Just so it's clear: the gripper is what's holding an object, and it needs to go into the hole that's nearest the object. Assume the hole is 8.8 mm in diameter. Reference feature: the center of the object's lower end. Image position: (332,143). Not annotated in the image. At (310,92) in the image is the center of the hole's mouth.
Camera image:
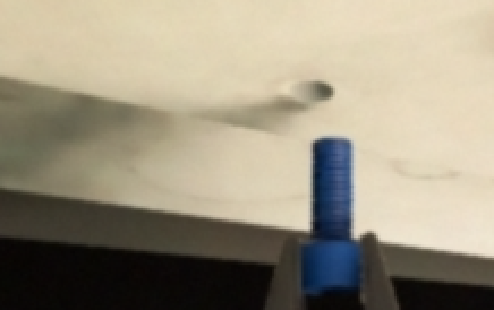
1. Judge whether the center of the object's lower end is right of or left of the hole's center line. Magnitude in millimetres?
right, 4 mm

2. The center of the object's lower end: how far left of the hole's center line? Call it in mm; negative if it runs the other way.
-4

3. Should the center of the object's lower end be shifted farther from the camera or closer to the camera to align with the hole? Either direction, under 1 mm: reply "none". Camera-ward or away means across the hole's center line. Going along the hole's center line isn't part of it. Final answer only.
closer

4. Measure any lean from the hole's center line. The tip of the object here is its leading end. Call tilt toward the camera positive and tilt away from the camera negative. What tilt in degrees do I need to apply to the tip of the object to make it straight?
-4°
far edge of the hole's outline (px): (311,102)
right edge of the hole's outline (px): (333,93)
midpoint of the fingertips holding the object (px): (335,250)
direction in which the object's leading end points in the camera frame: [-0.02, -0.93, 0.36]
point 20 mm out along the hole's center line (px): (307,188)
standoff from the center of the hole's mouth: 10 mm
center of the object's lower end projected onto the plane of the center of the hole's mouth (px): (333,98)
